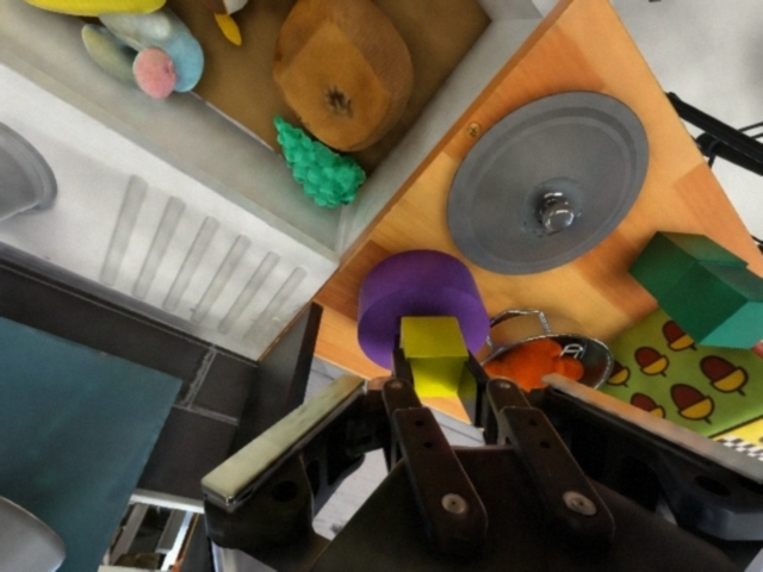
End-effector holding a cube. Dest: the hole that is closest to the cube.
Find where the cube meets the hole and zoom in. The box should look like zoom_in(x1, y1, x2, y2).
zoom_in(350, 250, 500, 400)
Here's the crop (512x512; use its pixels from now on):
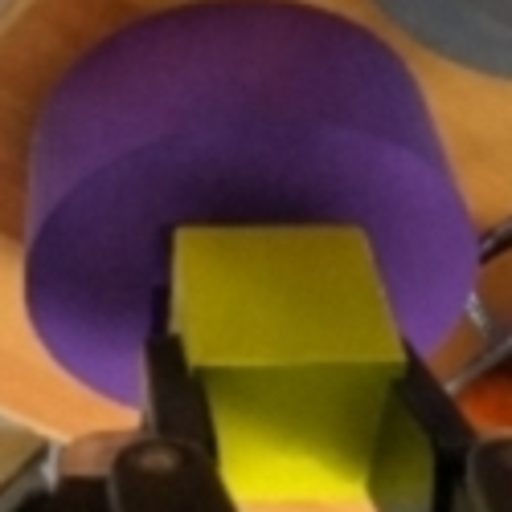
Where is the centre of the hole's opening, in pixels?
(249, 294)
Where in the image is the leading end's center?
(260, 295)
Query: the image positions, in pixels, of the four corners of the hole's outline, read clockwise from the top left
(157, 223), (363, 225), (330, 357), (147, 356)
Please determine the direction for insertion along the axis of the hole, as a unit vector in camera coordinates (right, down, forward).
[-0.01, -0.64, 0.77]
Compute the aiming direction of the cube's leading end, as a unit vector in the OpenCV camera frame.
[-0.02, -0.57, 0.82]
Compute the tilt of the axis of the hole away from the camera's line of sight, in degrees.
49
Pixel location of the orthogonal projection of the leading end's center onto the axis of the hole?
(253, 321)
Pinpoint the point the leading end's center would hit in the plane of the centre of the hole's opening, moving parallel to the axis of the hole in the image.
(256, 268)
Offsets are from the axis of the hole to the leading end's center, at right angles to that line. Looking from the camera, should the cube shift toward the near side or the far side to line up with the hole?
Far side
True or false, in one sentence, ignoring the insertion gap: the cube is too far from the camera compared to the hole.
False, it is not too far from the camera.
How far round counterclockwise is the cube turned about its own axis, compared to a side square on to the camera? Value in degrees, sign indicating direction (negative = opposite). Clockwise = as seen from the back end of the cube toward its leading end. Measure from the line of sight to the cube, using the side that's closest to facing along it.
-13
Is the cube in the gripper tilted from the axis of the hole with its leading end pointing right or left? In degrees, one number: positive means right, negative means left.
-1
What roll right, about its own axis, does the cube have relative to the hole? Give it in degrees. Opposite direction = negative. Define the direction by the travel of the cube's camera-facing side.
-1
